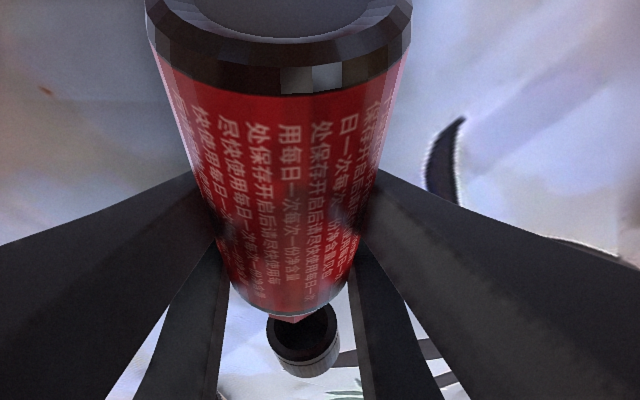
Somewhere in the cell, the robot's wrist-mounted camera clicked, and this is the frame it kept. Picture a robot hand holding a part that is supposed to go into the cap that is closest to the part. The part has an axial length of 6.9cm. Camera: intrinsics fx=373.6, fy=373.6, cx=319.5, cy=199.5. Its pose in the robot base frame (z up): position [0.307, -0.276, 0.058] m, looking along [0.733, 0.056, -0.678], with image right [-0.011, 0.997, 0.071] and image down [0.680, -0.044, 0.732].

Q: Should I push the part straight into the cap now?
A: Not yet. Tilt the part's tail end 6.8° to the left and 7.9° further from the camera, pivoting on its leading end. Then slide it straight in.
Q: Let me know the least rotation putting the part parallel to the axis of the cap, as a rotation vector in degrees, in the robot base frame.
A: [1, -6, 9]
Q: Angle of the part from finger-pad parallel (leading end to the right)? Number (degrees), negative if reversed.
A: +0.4
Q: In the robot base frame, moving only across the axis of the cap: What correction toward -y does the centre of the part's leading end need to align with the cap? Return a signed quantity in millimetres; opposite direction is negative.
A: +0.2
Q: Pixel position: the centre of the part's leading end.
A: (290, 291)
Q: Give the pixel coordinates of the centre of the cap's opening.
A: (300, 322)
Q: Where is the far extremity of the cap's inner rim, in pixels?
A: (292, 299)
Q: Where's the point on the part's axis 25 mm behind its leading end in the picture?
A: (289, 235)
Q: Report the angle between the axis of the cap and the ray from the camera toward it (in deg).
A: 25.6
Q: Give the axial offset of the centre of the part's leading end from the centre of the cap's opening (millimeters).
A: 18.2
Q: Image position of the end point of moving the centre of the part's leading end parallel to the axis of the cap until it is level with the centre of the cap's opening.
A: (301, 324)
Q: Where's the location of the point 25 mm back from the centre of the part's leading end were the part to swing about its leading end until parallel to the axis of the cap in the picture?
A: (268, 226)
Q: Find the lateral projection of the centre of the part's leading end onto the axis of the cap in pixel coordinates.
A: (289, 290)
